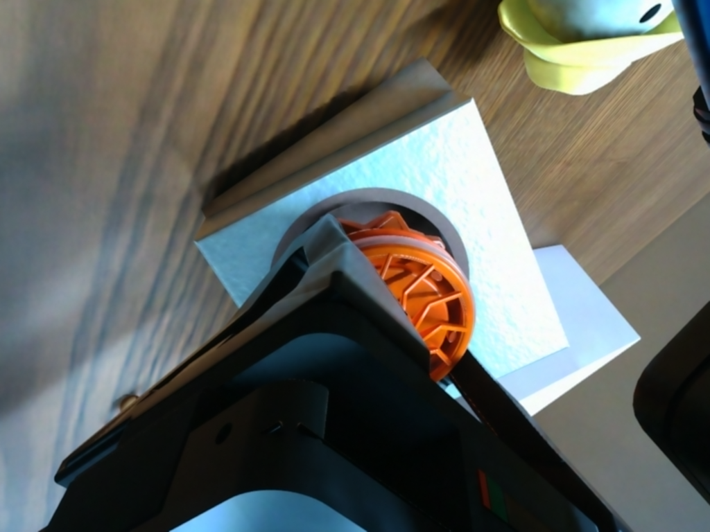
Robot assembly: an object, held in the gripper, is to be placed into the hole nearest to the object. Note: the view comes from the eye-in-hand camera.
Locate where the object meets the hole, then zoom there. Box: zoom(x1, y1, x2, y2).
zoom(210, 100, 540, 430)
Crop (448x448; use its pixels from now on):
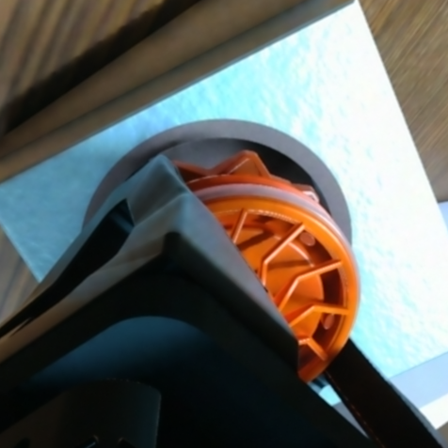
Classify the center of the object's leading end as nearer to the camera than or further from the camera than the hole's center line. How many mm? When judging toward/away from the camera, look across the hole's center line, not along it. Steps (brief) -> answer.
Leading end at (218, 254), hole at (217, 251)
Gap along the axis ≈ 7.2 mm
Pushed straight in, it lands at (214, 241)
Its miss has a component of 10.9 px nearer to the camera
Scale that way ≈ 3.84 px/mm
Offset = 10.9 / 3.84 = 2.8 mm
Answer: Nearer, 2.8 mm
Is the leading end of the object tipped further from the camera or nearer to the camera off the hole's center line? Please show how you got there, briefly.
Leading end at (218, 254)
10 mm back along its center line: (224, 277)
If it were straight, that would be at (223, 274)
The difference has a component of 3.2 px further from the camera
At about 4.16 px/mm, that's 3.2 / 4.16 = 0.8 mm
Its rear end leans asin(0.8 / 10) = 5° that way, so its leading end points nearer to the camera
Answer: Nearer
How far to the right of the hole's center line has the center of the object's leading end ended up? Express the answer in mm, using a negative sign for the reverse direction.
0.0
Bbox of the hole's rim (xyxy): [98, 137, 333, 352]
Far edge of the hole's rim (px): (242, 348)
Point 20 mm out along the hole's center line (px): (227, 292)
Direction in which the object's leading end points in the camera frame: [-0.12, -0.45, 0.88]
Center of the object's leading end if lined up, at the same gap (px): (221, 265)
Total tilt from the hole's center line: 4°
